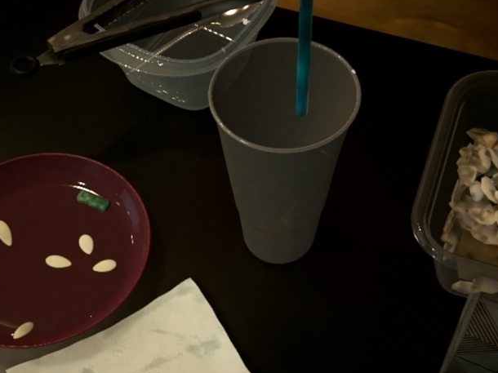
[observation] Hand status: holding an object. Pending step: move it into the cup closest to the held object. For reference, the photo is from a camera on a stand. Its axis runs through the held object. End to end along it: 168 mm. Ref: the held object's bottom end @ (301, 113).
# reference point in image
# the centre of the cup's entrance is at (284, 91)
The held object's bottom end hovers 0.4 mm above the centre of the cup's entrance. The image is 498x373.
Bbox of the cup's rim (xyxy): [212, 39, 357, 148]
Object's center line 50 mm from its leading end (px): (304, 55)
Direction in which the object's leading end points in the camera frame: [0.07, 0.55, 0.83]
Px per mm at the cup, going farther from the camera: 1.2
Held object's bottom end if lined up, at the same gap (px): (284, 90)
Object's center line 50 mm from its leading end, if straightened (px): (305, 56)
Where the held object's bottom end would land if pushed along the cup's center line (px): (301, 113)
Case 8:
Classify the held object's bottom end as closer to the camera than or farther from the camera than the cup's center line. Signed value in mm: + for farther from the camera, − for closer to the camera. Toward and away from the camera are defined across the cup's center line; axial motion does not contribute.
-18.5
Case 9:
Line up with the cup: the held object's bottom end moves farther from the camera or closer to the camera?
Farther
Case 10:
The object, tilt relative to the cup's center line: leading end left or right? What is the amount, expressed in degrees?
Right, 1 deg
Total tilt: 1 deg
